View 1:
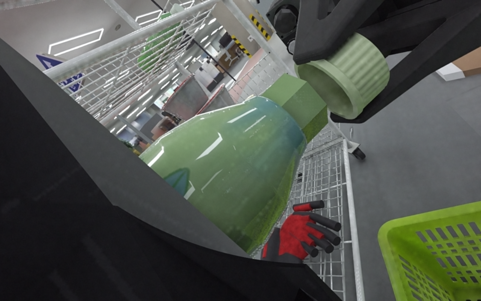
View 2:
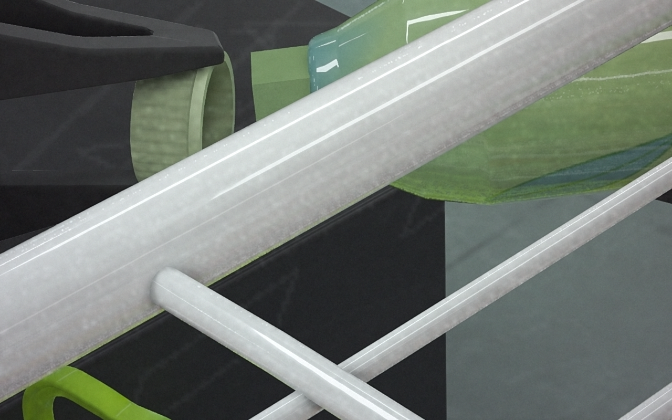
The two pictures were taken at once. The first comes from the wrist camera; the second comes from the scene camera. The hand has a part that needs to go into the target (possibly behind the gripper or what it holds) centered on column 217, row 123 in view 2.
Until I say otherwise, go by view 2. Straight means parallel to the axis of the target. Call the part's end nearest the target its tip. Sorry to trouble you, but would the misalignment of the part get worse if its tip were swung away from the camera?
No
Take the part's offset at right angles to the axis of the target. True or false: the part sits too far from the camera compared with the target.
False
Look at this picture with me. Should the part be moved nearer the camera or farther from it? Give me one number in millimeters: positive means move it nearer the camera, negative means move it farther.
-1.7 mm
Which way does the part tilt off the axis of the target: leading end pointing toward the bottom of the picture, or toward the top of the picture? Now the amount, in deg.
Down, 11.1 deg
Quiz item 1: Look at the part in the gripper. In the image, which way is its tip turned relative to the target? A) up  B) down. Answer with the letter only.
B
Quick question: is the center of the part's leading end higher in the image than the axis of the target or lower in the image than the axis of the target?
Higher
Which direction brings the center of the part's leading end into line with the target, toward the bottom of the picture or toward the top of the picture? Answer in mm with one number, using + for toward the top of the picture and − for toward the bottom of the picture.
-3.6
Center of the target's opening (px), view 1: [323, 90]
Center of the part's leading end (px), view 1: [300, 101]
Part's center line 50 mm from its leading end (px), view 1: [210, 192]
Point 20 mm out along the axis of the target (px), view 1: [287, 126]
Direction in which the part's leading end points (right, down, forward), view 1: [0.71, -0.70, 0.11]
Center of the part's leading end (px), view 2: [259, 110]
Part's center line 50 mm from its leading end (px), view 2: [487, 83]
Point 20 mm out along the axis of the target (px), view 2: [306, 130]
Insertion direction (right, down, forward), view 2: [-0.98, -0.09, 0.17]
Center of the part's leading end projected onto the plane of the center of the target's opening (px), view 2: [216, 106]
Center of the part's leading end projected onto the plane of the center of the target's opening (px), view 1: [318, 83]
